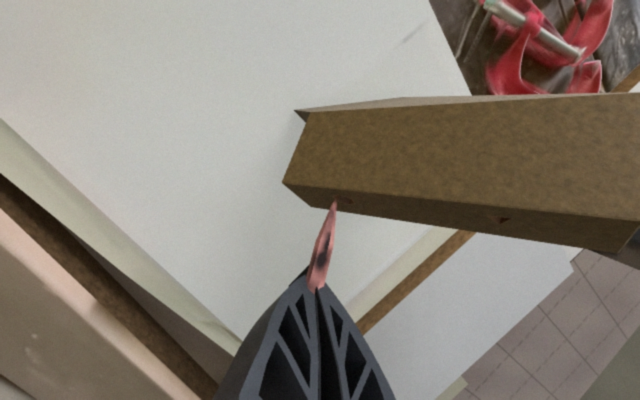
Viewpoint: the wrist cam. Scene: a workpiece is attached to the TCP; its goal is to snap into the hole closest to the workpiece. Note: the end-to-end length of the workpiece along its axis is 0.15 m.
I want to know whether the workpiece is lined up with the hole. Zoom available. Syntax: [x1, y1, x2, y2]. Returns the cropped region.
[290, 160, 390, 260]
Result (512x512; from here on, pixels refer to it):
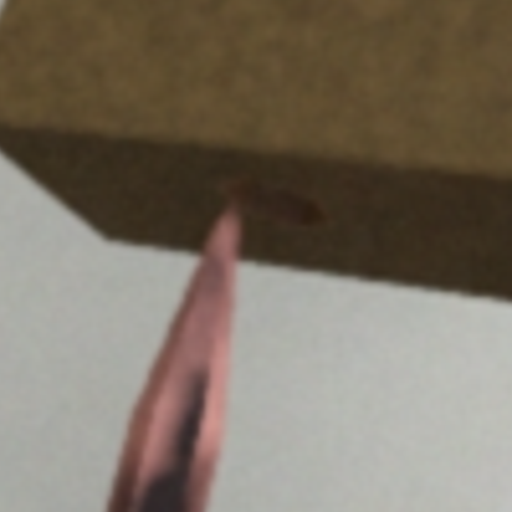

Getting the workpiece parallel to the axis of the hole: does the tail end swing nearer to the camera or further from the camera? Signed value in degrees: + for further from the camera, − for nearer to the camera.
+6

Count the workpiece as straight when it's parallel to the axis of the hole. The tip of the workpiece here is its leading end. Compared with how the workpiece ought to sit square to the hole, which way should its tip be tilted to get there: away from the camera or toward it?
Toward it

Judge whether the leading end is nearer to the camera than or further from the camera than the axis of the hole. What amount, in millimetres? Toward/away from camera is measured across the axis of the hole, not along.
4 mm nearer

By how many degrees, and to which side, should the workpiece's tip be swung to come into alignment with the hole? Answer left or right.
5 degrees, right

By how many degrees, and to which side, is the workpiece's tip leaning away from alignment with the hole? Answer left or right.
5 degrees, left
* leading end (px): [235, 194]
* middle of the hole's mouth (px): [275, 203]
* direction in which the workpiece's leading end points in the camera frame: [0.24, -0.88, 0.41]
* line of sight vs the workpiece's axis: 65°
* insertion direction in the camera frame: [0.33, -0.90, 0.30]
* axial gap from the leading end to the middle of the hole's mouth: 2 mm
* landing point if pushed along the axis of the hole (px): [242, 174]
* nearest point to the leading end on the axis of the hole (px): [269, 223]
